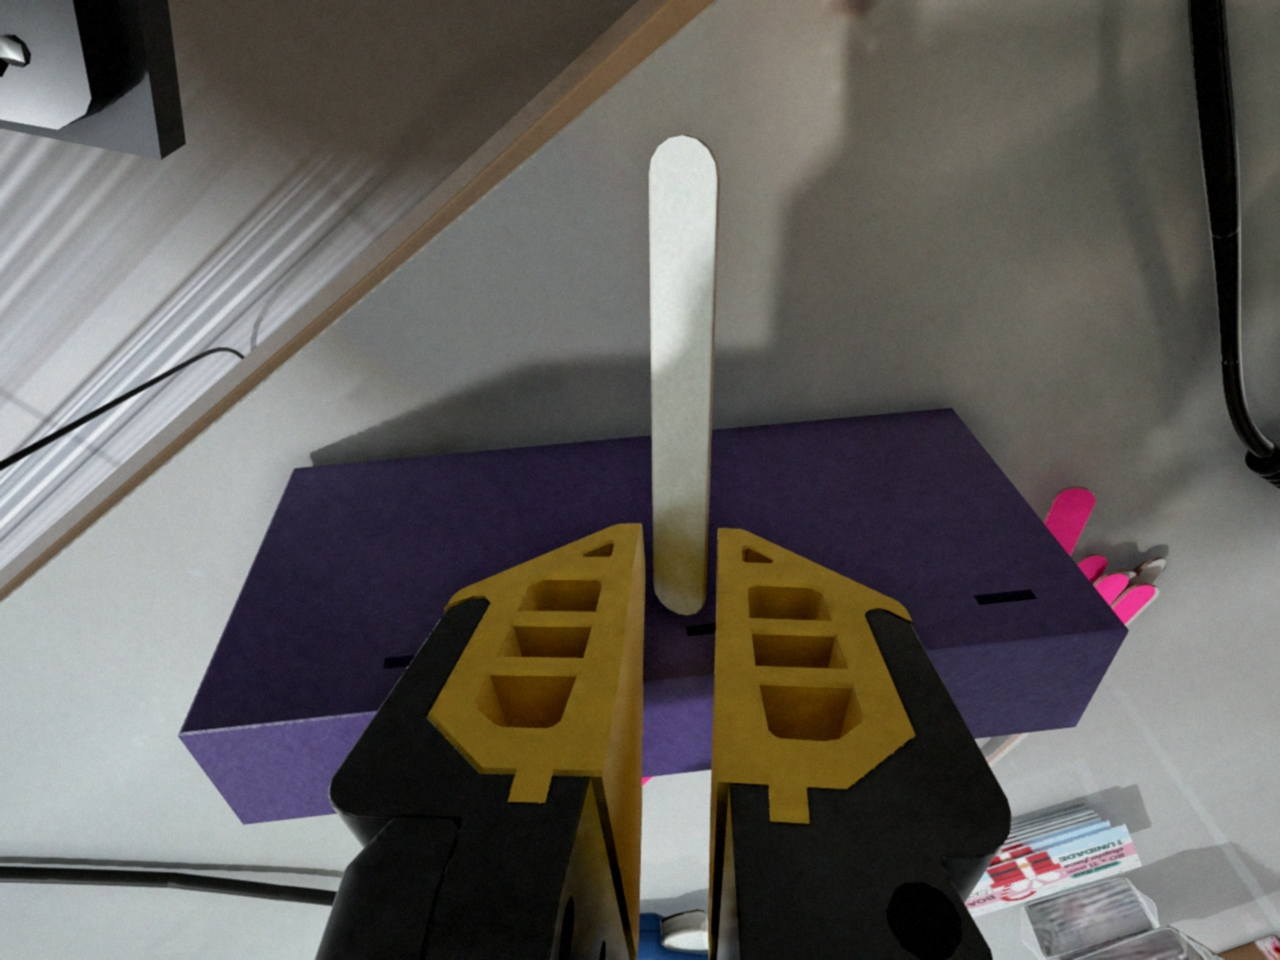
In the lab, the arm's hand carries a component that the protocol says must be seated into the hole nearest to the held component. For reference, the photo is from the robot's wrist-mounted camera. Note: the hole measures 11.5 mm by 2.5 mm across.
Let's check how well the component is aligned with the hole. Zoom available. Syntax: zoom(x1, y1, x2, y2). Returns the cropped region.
zoom(530, 390, 790, 650)
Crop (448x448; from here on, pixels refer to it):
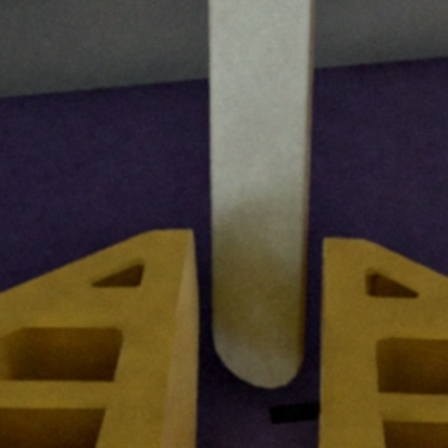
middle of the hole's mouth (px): (321, 409)
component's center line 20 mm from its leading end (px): (258, 228)
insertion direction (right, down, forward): [0.04, 0.78, 0.62]
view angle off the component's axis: 49 degrees
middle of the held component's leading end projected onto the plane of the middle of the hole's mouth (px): (257, 406)
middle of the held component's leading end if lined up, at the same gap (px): (322, 385)
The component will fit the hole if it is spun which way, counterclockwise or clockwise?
counterclockwise
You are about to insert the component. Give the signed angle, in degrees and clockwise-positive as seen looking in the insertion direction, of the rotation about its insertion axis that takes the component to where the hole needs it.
-34°
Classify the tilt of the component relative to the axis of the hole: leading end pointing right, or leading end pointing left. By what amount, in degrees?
left, 1 degree
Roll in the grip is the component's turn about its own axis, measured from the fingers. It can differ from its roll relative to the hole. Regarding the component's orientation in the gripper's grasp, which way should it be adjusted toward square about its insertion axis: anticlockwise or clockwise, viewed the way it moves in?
Anticlockwise
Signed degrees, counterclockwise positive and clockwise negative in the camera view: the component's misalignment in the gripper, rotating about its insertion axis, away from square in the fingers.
-24°
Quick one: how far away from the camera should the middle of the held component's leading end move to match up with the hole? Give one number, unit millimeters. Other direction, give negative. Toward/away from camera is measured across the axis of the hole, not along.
-0.2
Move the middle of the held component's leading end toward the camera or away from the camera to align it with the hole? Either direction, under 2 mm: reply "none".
none
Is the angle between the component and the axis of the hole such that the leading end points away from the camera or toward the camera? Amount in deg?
toward, 8 degrees
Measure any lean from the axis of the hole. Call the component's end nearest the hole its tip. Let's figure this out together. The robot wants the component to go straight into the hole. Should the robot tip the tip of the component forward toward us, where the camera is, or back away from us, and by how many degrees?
Back away from us, 8 degrees.
